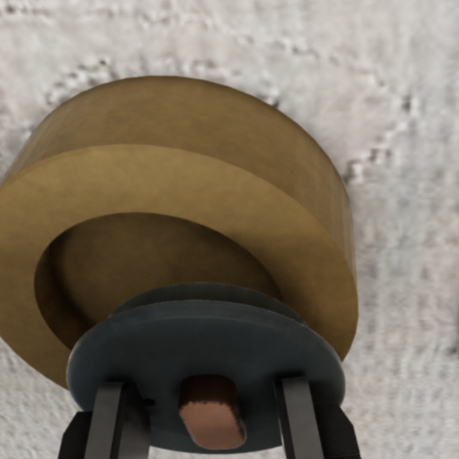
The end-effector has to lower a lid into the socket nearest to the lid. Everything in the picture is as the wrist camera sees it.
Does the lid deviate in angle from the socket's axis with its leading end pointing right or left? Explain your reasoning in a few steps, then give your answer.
Leading end at (206, 347)
10 mm back along its center line: (205, 385)
If it were straight, that would be at (200, 382)
The difference has a component of 5.0 px right
At about 4.52 px/mm, that's 5.0 / 4.52 = 1.1 mm
Its back end leans asin(1.1 / 10) = 6° that way, so its leading end points left
Answer: left
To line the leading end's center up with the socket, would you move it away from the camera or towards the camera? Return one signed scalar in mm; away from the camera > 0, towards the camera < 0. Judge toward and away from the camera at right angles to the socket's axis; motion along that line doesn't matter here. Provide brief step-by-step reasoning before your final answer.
Leading end at (206, 347), socket at (157, 312)
Gap along the axis ≈ 14.6 mm
Pushed straight in, it lands at (214, 301)
Its miss has a component of 22.6 px towards the camera
Scale that way ≈ 2.65 px/mm
Offset = 22.6 / 2.65 = 8.5 mm
Answer: 8.5
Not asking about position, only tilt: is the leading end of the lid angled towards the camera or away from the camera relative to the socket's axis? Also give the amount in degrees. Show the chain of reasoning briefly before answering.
If it were straight, the lid would be seen about 51° from end-on
It's seen about 57° from end-on
Its back end leans 57 - 51 = 6° away from the camera, so its leading end points towards the camera
Answer: towards, 6°
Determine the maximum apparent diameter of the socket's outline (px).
256 px
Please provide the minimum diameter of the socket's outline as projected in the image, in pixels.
170 px
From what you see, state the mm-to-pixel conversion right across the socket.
3.8
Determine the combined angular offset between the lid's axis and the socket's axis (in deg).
9°
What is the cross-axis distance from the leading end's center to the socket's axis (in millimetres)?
16.1 mm
